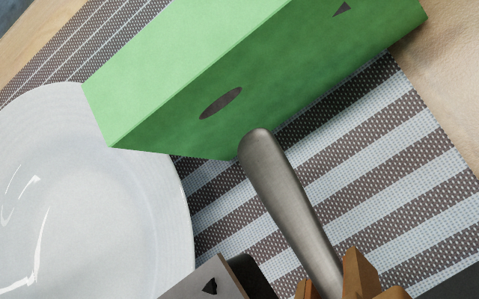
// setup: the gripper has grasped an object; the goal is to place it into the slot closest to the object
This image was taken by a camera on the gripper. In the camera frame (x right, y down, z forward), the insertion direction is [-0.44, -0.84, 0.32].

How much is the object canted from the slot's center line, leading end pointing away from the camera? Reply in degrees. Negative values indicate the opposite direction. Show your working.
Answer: If it were straight, the object would be seen about 70° from end-on
It's seen about 62° from end-on
Its tail end leans 70 - 62 = 8° toward the camera, so its leading end points away from the camera
Answer: 8
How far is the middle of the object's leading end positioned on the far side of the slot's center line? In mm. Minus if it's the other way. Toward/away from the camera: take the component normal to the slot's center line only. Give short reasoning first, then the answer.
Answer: Leading end at (247, 133), slot at (220, 103)
Gap along the axis ≈ 16.8 mm
Pushed straight in, it lands at (230, 101)
Its miss has a component of 3.5 px away from the camera
Scale that way ≈ 0.92 px/mm
Offset = 3.5 / 0.92 = 3.8 mm
Answer: 3.8
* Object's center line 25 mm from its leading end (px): (273, 180)
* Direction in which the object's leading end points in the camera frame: [-0.42, -0.79, 0.45]
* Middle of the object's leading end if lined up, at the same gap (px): (237, 135)
